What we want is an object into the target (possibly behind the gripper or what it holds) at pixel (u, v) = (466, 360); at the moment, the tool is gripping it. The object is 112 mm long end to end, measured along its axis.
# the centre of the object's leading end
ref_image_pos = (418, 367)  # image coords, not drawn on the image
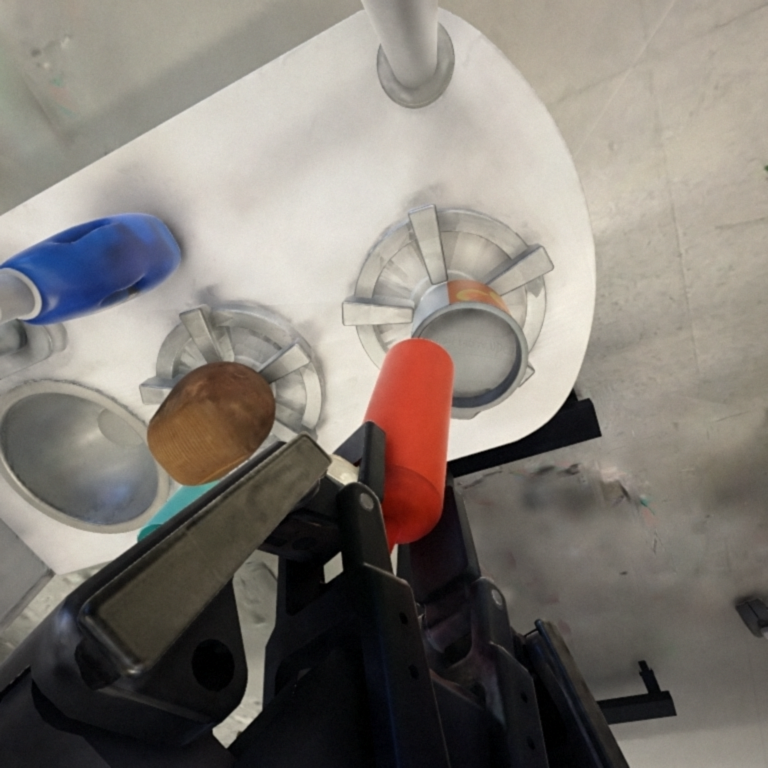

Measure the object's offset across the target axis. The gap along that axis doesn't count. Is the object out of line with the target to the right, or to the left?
left
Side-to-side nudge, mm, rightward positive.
25 mm
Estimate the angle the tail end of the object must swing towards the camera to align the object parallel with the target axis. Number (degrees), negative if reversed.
7.8
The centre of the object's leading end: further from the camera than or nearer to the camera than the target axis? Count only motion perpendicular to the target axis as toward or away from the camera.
Nearer
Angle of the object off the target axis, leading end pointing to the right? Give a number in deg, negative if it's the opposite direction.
6.9
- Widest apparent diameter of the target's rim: 109 px
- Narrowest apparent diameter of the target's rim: 97 px
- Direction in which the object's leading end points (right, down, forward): [0.18, -0.56, 0.81]
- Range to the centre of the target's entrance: 25.2 cm
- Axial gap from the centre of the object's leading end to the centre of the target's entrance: 31 mm
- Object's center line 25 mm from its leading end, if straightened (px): (418, 391)
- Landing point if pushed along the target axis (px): (419, 344)
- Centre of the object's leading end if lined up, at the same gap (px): (471, 385)
